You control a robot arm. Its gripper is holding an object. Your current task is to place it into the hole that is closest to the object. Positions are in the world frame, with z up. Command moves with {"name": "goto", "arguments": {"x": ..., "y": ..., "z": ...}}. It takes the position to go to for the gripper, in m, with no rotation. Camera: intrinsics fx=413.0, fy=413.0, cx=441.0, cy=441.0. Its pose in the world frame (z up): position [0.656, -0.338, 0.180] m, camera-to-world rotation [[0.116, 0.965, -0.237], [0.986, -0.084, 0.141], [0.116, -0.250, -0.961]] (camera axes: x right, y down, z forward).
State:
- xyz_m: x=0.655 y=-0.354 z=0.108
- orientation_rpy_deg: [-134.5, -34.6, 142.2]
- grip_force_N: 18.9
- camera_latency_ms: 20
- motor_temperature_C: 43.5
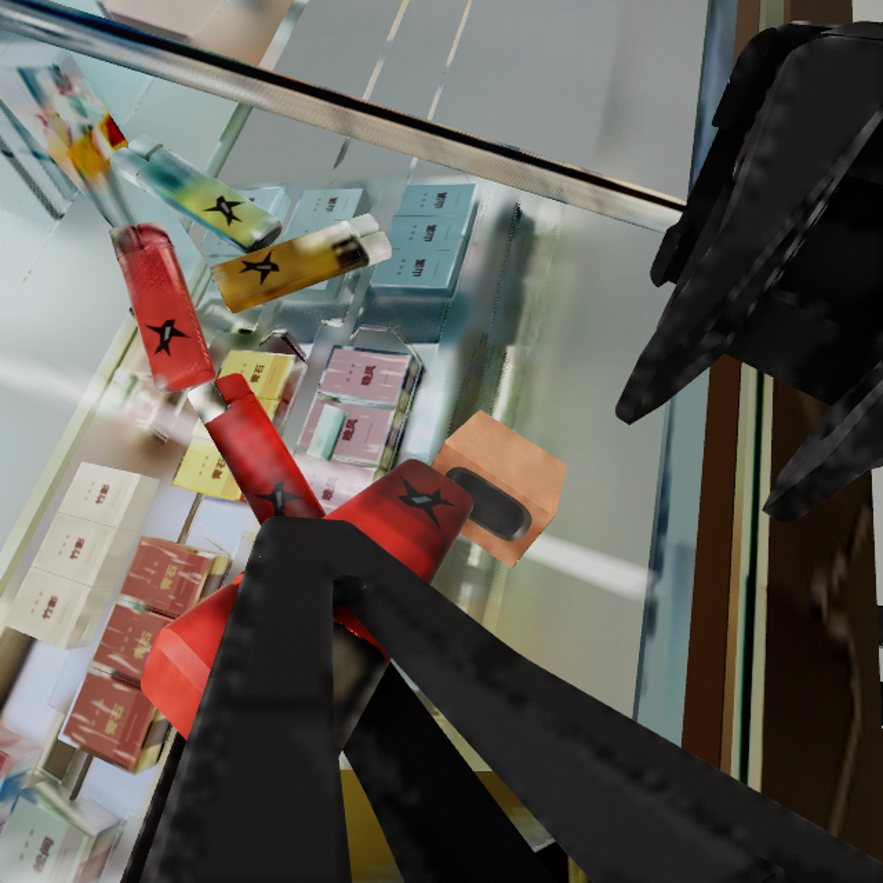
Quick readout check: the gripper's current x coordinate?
0.655
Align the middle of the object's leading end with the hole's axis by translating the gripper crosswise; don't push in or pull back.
{"name": "goto", "arguments": {"x": 0.667, "y": -0.345, "z": 0.106}}
